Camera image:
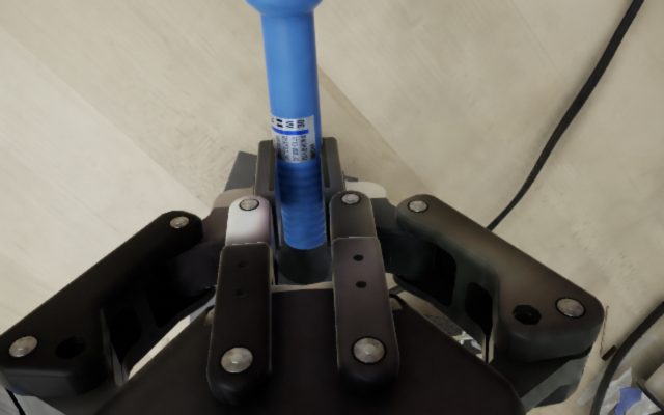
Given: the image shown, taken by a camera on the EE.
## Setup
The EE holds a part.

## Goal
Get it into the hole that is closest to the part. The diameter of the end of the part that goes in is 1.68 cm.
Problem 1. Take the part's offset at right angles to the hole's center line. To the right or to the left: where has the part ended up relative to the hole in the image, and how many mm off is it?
To the left, 1.9 mm

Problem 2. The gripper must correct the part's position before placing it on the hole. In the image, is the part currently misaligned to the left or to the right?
To the left

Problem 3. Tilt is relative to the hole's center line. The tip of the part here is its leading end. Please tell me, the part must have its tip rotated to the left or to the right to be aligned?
To the left.

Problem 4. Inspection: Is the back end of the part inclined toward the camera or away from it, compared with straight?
The back end is inclined 9° away from the camera.

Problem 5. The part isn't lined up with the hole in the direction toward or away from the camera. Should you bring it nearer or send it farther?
Nearer

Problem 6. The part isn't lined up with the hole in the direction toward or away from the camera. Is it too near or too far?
Too far
